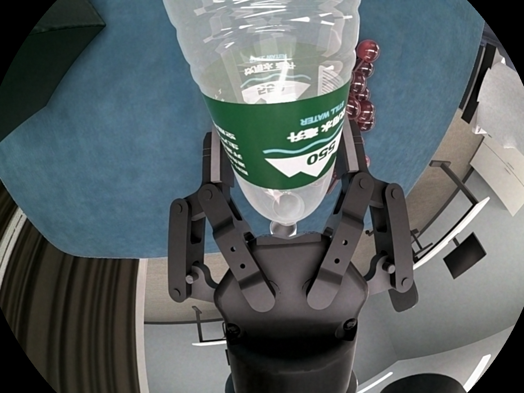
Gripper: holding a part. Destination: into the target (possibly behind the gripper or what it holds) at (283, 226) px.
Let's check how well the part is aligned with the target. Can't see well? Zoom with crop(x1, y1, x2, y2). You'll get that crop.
crop(200, 130, 350, 280)
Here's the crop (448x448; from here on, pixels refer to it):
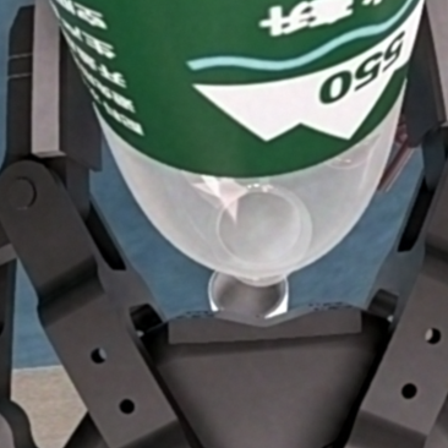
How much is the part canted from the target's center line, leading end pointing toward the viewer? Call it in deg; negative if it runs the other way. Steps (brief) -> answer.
Leading end at (261, 250)
50 mm back along its center line: (256, 176)
If it were straight, that would be at (254, 145)
The difference has a component of 28.1 px toward the viewer
At about 2.61 px/mm, that's 28.1 / 2.61 = 10.8 mm
Its rear end leans asin(10.8 / 50) = 12° that way, so its leading end points away from the viewer
So: -12
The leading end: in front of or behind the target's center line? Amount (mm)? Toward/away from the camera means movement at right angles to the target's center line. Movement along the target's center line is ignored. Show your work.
Leading end at (261, 250), target at (248, 287)
Gap along the axis ≈ 35.5 mm
Pushed straight in, it lands at (263, 303)
Its miss has a component of 17.2 px toward the viewer
Scale that way ≈ 2.15 px/mm
Offset = 17.2 / 2.15 = 8.0 mm
So: In front, 8.0 mm
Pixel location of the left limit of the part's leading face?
(223, 253)
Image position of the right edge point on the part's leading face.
(298, 247)
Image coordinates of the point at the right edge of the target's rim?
(282, 284)
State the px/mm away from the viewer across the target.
2.1
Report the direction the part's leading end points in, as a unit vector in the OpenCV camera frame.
[0.14, 0.48, 0.87]
